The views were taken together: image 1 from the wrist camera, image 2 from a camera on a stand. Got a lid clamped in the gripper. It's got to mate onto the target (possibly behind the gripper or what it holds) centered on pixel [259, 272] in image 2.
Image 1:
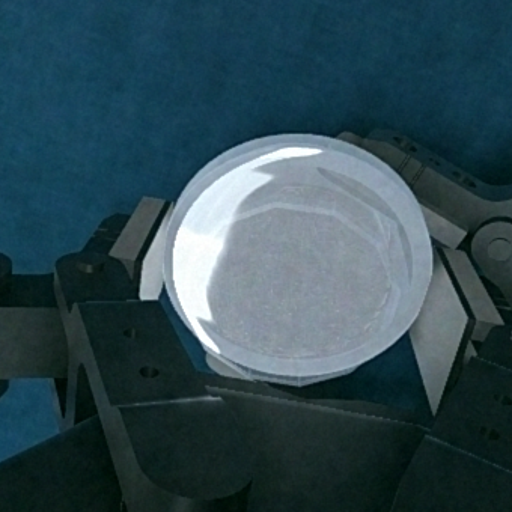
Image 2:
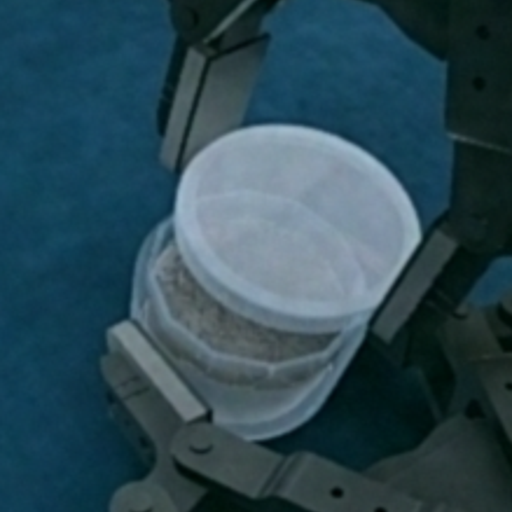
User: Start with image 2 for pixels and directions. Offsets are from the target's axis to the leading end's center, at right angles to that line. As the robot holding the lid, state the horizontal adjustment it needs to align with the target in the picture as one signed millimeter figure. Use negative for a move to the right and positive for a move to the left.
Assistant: +5 mm
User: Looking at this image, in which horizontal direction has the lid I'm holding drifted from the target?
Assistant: To the right.
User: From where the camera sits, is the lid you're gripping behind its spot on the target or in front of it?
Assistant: Behind
